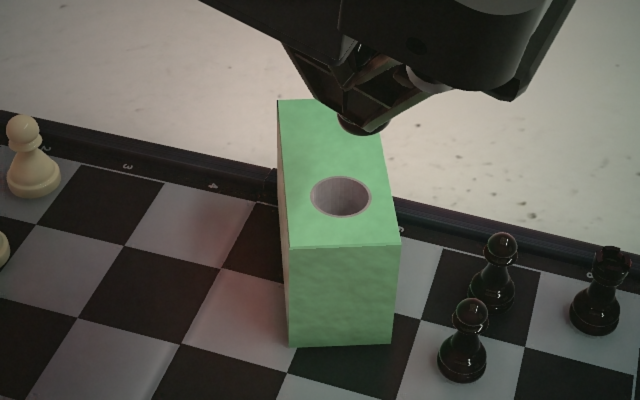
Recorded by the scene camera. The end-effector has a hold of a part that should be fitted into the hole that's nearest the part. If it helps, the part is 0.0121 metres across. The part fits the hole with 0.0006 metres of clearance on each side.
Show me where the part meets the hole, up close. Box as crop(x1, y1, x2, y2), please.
crop(190, 0, 510, 320)
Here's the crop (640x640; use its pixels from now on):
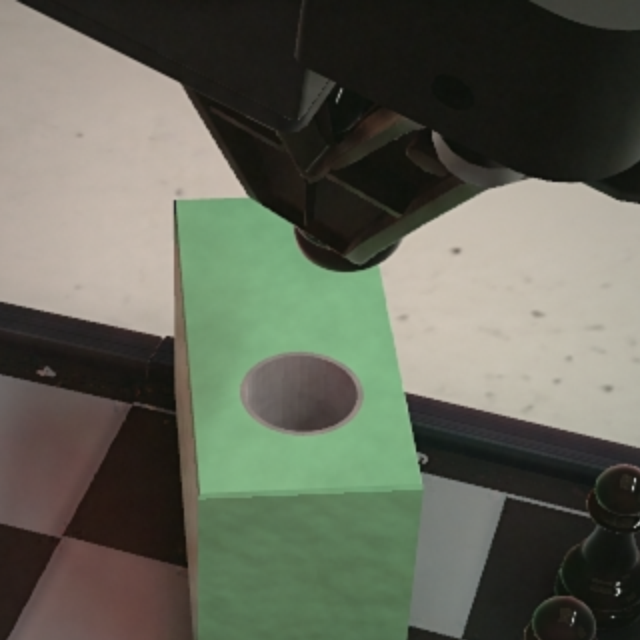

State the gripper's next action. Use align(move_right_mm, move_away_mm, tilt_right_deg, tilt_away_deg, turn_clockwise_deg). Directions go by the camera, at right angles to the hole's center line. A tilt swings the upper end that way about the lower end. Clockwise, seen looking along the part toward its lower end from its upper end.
align(-4.5, 2.8, 9, 12, 0)

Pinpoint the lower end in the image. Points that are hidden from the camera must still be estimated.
x=351, y=230

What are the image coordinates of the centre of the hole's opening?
x=301, y=392

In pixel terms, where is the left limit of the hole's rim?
x=245, y=389

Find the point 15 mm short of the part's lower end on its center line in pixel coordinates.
x=333, y=137

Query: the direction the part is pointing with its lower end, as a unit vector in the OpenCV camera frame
[0.15, 0.57, 0.80]

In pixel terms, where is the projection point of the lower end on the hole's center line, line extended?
x=310, y=212

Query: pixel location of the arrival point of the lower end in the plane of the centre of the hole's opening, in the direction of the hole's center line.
x=338, y=411
